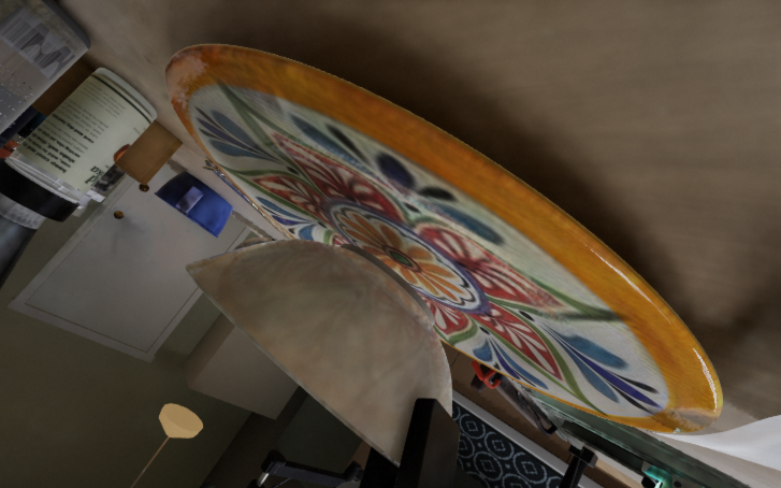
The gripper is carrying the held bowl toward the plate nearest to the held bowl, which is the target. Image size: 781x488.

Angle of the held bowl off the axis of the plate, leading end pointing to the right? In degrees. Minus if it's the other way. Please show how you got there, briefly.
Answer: Leading end at (385, 285)
50 mm back along its center line: (317, 365)
If it were straight, that would be at (327, 372)
The difference has a component of 11.8 px to the left
At about 2.14 px/mm, that's 11.8 / 2.14 = 5.5 mm
Its rear end leans asin(5.5 / 50) = 6° that way, so its leading end points to the right
So: 6

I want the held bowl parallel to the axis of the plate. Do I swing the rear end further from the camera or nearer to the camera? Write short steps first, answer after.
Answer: If it were straight, the held bowl would be seen about 81° from end-on
It's seen about 76° from end-on
Its rear end leans 81 - 76 = 5° nearer to the camera, so its leading end points further from the camera
So: further
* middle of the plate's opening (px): (391, 275)
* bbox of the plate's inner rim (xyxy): [209, 109, 627, 400]
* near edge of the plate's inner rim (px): (441, 199)
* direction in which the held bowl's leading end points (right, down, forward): [0.64, -0.72, 0.27]
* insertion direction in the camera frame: [0.56, -0.81, 0.19]
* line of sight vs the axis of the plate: 79°
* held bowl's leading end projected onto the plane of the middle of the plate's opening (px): (395, 270)
